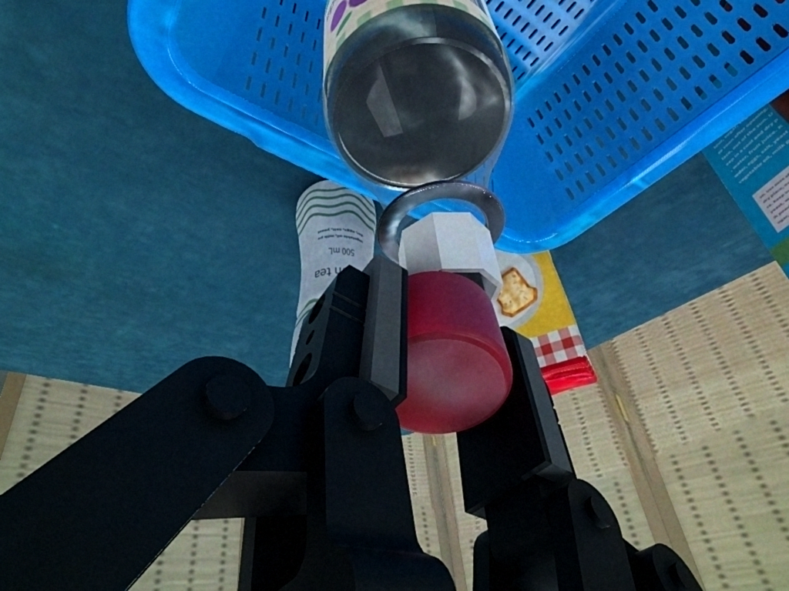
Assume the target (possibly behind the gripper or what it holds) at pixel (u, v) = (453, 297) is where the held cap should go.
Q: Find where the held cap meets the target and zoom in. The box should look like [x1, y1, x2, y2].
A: [280, 230, 550, 500]
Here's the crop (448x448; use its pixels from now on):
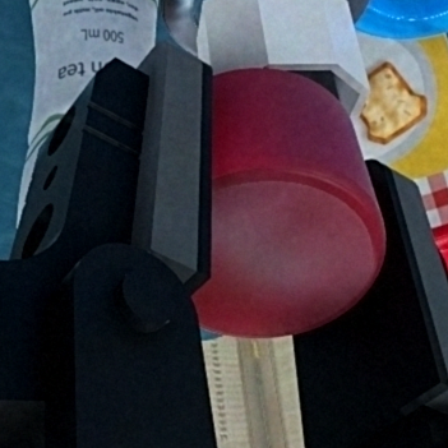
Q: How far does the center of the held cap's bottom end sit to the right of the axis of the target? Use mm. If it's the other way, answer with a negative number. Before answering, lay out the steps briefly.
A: Leading end at (251, 157), target at (287, 111)
Gap along the axis ≈ 6.9 mm
Pushed straight on, it lands at (246, 116)
Its miss has a component of 41.5 px to the left
Scale that way ≈ 6.89 px/mm
Offset = 41.5 / 6.89 = 6.0 mm
=> -6.0
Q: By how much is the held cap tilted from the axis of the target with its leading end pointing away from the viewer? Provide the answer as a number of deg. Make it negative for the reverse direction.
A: 22
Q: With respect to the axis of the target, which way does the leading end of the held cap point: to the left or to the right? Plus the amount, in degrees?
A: 0°
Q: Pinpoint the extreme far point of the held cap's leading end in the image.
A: (265, 233)
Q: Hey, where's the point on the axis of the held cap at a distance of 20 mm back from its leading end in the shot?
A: (264, 258)
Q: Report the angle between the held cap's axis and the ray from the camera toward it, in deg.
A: 38°
